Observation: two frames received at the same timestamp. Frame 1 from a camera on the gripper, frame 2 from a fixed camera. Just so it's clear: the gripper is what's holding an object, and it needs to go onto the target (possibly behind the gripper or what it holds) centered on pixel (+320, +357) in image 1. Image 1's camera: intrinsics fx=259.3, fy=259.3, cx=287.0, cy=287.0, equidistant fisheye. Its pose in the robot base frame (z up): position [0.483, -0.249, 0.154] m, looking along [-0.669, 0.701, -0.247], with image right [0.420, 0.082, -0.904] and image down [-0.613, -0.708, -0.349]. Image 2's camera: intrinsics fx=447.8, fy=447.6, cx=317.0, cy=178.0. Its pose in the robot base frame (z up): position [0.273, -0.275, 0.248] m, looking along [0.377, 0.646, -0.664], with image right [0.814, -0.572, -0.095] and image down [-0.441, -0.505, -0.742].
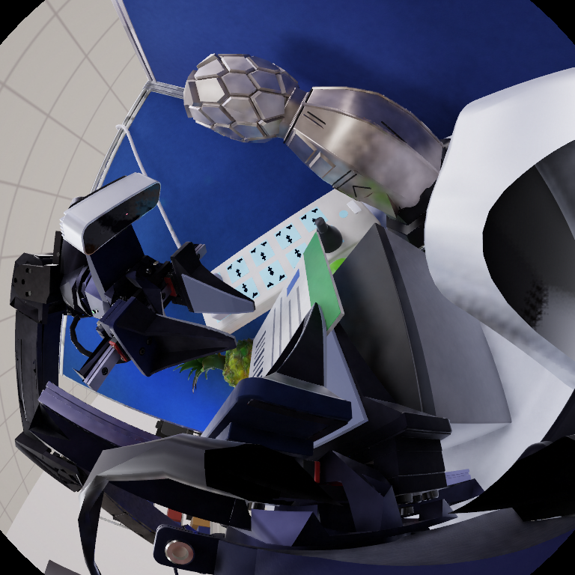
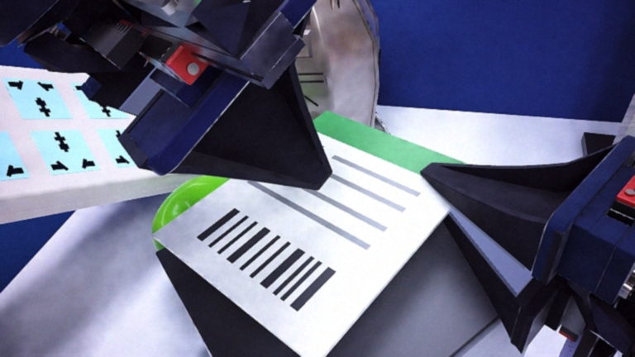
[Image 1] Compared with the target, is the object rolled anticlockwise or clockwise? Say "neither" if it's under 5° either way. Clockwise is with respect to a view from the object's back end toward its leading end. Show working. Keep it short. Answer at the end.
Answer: Across its leading end, its midline runs from (250, 381) to (328, 261)
Matched to the target, that would run from (253, 366) to (330, 276)
So it's rolled about 14° anticlockwise
Answer: anticlockwise

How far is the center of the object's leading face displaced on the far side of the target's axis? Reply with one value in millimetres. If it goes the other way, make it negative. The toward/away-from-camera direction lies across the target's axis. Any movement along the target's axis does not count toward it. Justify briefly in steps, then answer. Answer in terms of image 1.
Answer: Image 1: leading end at (282, 333), target at (320, 357)
Image 2: leading end at (323, 204), target at (347, 255)
Let g be the gap along the axis, d the offset away from image 1's camera, and s the offset downward in image 1
s ≈ -8.0 mm
In image 1 it looks 29.0 mm out along the axis: 0.9 g + 0.44 d + 0.01 s = 29.0
In image 2 it looks -9.2 mm across the axis (right is positive): -1.0 d - 0.01 s = -9.2
Solving: g = 27.8 mm, d = 9.3 mm
Answer: +9.3

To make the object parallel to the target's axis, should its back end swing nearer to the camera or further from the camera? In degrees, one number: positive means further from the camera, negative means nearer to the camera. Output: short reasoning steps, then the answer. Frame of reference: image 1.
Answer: If it were straight, the object would be seen about 73° from end-on
It's seen about 73° from end-on
Its back end leans 73 - 73 = 0°
Answer: 0
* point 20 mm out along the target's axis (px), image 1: (293, 349)
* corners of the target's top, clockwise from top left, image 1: (374, 220), (425, 422), (268, 462), (283, 333)
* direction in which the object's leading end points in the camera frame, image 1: [0.90, 0.37, 0.24]
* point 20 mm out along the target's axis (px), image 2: (345, 227)
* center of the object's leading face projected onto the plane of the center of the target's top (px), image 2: (327, 244)
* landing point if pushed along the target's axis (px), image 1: (318, 344)
